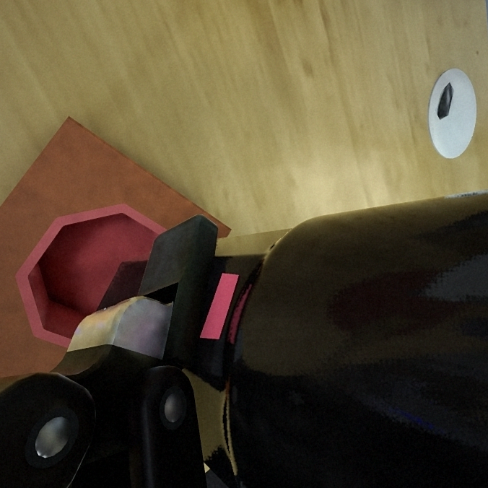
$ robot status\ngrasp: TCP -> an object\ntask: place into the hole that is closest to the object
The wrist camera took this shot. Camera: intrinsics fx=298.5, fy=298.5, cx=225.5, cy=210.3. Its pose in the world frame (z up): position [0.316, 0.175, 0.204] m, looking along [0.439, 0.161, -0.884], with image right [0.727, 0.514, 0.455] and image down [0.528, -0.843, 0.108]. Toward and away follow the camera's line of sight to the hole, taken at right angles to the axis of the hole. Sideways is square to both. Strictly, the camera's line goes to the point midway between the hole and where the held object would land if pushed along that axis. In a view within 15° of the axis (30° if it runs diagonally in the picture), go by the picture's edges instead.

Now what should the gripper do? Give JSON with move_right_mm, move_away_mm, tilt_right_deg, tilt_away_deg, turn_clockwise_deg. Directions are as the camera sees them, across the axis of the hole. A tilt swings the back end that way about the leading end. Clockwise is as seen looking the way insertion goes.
{"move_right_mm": -12.5, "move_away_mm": -16.3, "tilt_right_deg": -20, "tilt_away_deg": 3, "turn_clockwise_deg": 0}

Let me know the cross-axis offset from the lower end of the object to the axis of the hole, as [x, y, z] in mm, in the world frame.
[-20.4, -1.6, 0.0]

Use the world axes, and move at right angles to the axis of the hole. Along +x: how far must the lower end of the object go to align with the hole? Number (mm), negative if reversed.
-20.4

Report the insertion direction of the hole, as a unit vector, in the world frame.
[0.00, 0.00, -1.00]
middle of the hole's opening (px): (109, 280)
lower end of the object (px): (157, 308)
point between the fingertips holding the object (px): (251, 264)
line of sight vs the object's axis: 32.8 deg
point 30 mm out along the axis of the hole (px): (118, 306)
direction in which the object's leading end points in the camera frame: [-0.69, 0.08, 0.72]
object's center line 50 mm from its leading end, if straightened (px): (201, 378)
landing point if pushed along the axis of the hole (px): (149, 295)
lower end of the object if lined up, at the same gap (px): (113, 293)
